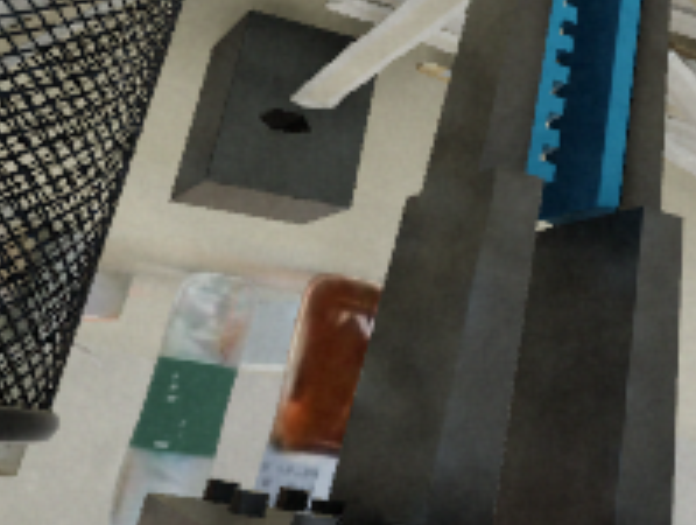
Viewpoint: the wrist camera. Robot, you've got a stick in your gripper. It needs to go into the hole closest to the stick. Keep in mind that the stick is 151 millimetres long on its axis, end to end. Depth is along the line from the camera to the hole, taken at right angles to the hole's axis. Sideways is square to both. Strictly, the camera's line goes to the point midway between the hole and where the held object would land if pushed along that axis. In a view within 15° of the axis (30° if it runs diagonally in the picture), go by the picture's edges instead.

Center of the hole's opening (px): (285, 121)
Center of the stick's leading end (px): (309, 102)
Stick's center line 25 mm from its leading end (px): (342, 77)
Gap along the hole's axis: 0.0012 m
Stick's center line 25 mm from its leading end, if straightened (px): (344, 81)
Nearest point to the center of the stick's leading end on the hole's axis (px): (287, 120)
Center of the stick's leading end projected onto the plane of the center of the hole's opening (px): (308, 103)

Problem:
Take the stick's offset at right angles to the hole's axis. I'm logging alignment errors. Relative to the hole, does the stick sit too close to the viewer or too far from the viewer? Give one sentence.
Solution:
It sits too far from the viewer.
